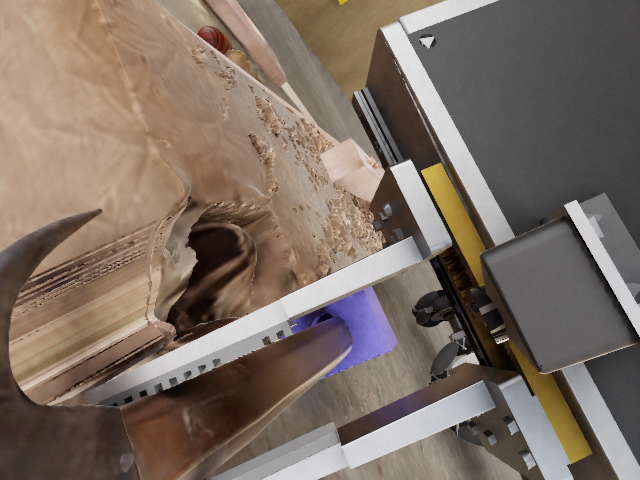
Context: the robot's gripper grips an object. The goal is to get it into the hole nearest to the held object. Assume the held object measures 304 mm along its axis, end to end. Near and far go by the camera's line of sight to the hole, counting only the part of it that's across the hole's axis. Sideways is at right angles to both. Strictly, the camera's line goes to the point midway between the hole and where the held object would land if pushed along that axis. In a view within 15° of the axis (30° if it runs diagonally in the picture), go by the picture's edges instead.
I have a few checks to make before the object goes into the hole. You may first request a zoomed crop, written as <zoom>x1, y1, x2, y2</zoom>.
<zoom>240, 260, 390, 410</zoom>
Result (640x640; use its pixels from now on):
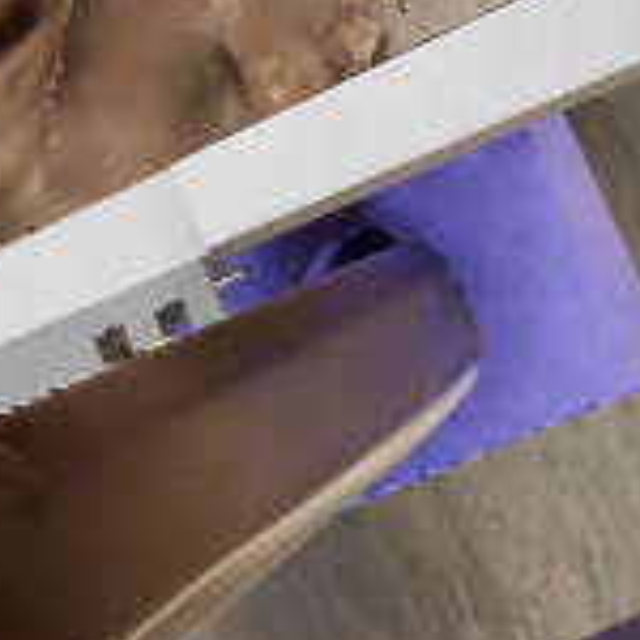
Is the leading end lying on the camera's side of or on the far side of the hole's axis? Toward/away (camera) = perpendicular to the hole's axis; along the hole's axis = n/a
camera's side
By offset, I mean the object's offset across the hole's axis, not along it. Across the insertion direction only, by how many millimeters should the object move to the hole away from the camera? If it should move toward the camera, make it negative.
+8.3 mm
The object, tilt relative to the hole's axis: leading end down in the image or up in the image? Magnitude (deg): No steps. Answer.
0°
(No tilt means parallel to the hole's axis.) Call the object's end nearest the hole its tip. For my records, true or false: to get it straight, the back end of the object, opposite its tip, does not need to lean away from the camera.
False
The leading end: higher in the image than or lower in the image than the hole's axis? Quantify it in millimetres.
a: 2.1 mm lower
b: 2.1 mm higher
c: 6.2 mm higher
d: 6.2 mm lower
d
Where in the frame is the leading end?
(420, 321)
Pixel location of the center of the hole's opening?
(371, 312)
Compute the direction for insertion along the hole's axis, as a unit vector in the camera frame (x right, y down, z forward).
[0.31, 0.05, 0.95]
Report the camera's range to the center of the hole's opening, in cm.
35.3 cm
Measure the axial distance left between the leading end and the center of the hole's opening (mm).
1.6 mm
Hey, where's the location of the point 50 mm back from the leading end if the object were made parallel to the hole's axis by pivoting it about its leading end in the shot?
(337, 373)
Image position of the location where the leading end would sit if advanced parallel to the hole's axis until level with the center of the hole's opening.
(422, 320)
